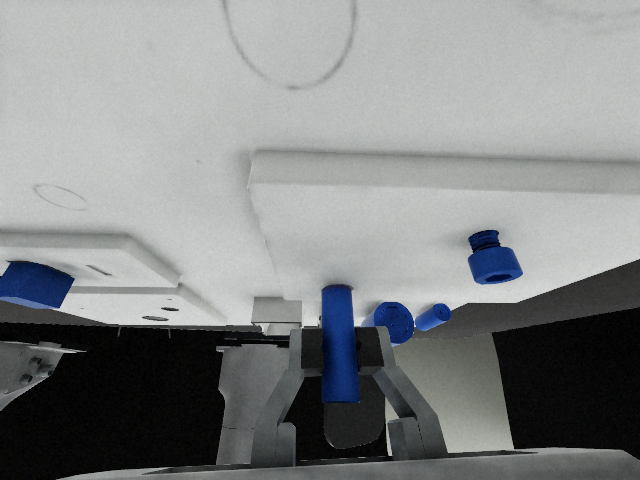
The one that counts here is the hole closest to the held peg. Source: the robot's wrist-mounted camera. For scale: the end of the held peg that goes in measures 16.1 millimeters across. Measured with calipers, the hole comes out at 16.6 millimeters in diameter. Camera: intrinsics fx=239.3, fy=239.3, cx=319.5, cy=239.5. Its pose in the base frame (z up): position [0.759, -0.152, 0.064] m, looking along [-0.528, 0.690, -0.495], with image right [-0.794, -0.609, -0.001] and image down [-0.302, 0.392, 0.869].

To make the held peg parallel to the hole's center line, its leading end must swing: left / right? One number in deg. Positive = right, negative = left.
1

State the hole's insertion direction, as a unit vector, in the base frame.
[0.00, 0.00, -1.00]

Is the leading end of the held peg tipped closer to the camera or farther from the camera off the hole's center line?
Farther

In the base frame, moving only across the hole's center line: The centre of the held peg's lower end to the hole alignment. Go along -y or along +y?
+y

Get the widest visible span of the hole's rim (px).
30 px

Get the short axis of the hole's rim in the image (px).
10 px

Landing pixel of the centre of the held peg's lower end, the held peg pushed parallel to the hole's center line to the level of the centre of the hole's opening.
(336, 287)

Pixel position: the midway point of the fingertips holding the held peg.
(337, 328)

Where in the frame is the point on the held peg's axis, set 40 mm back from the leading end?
(340, 375)

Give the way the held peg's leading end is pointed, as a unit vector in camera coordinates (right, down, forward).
[-0.01, -0.82, 0.57]

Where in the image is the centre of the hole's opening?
(338, 289)

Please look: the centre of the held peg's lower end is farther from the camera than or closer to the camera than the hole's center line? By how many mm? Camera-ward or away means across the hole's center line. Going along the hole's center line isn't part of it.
Closer, 3.6 mm

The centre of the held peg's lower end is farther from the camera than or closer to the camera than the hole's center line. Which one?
Closer

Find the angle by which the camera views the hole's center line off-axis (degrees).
72°

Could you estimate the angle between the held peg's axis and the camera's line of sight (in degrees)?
67°

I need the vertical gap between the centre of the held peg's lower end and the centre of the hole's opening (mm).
1.6 mm

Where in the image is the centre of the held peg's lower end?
(336, 290)

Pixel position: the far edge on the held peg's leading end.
(336, 295)

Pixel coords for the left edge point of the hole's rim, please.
(323, 289)
